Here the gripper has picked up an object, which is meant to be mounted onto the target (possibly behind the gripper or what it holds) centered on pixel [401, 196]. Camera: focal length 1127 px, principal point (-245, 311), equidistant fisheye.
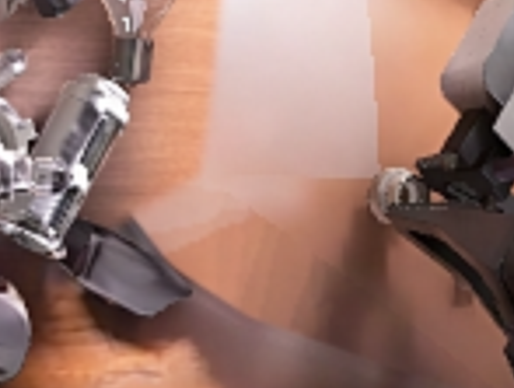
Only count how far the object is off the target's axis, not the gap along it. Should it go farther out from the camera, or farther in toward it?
Farther out from the camera, 3.5 mm.

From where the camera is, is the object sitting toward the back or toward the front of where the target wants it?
front
